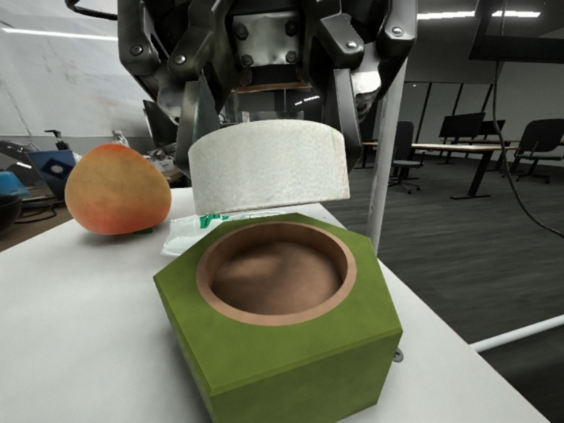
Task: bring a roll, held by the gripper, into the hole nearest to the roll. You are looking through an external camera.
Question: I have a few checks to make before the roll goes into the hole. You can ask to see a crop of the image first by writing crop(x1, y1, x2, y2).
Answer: crop(140, 130, 410, 400)
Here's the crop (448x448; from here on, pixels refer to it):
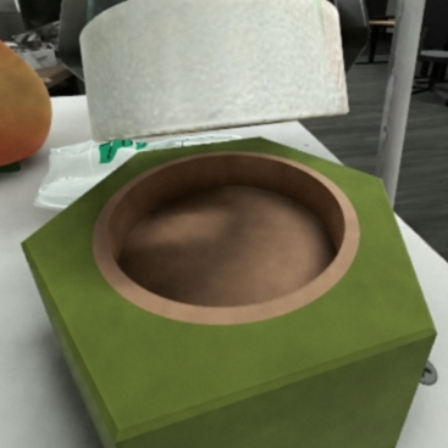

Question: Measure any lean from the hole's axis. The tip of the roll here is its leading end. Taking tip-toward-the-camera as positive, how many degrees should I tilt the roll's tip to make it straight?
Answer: -21.9 degrees

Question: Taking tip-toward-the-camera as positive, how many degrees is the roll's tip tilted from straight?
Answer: 21.9 degrees

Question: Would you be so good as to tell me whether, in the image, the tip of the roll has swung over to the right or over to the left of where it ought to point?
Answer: It has swung 4.4° over to the right.

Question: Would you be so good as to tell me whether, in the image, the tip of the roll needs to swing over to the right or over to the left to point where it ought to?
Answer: It needs to swing 4.4° over to the left.

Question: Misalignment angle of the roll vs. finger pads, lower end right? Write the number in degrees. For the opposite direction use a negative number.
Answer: 3.8

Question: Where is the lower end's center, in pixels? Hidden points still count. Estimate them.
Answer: [222, 128]

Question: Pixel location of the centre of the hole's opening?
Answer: [227, 204]

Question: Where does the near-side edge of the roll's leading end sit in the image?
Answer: [216, 127]

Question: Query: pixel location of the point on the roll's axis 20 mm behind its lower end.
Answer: [213, 41]

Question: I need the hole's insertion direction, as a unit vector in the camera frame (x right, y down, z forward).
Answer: [0.02, 0.92, 0.39]

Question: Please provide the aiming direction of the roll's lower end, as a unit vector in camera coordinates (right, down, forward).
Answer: [0.11, 0.99, 0.02]

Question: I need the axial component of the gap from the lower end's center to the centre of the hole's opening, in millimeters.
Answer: 20.9 mm

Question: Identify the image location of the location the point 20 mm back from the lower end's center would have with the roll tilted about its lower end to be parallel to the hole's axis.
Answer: [219, 37]

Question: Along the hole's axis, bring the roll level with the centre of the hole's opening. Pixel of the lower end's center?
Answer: [225, 204]
